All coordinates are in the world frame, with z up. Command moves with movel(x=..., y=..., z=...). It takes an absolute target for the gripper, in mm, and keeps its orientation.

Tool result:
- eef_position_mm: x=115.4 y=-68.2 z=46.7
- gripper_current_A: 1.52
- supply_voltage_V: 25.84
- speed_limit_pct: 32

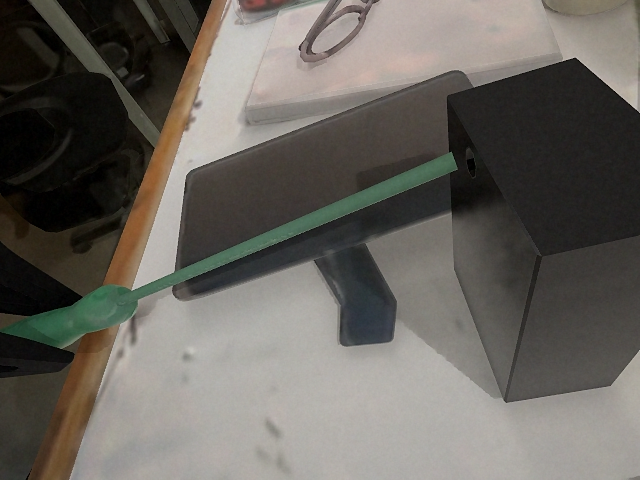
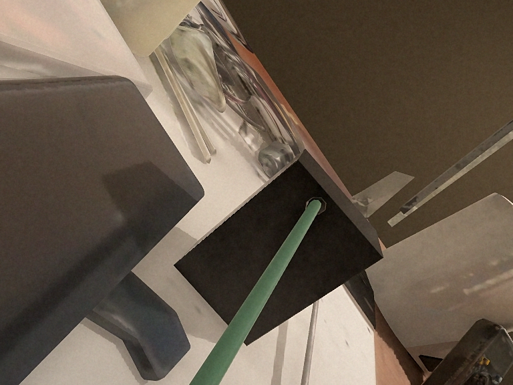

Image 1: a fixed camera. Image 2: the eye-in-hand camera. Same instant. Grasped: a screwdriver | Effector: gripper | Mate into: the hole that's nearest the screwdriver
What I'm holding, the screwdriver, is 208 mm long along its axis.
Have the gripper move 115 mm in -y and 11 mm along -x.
movel(x=104.4, y=-183.2, z=46.7)
